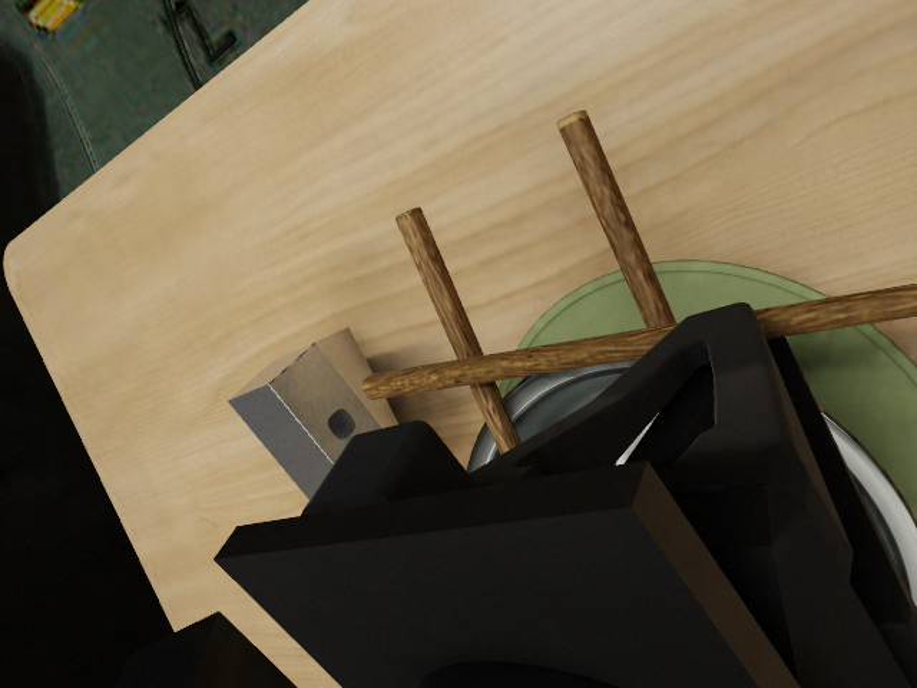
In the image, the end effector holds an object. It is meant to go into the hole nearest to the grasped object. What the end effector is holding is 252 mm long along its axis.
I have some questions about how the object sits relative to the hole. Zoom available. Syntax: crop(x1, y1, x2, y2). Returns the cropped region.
crop(280, 330, 430, 480)
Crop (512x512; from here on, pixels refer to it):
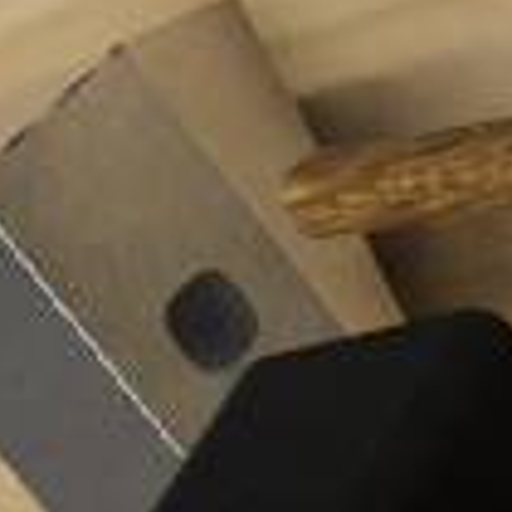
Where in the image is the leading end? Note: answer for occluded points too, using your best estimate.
(312, 195)
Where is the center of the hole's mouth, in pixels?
(212, 321)
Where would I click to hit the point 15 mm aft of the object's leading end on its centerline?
(410, 179)
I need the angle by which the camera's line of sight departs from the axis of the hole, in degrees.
30
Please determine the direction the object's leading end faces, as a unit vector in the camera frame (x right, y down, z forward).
[-0.66, 0.13, 0.74]
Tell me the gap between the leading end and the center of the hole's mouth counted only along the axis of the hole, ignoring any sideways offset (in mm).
25.9
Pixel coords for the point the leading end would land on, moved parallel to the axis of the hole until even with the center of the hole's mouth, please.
(177, 240)
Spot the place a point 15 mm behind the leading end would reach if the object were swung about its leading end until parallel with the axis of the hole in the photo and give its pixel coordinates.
(399, 166)
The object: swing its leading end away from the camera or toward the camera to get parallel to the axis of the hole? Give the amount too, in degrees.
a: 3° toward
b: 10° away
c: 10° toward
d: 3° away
d
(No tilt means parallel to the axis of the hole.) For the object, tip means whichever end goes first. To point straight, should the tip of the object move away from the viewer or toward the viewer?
away
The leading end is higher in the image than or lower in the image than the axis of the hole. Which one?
higher
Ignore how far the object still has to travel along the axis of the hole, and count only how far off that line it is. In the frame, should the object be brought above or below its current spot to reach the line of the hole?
Below
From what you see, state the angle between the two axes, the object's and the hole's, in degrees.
6
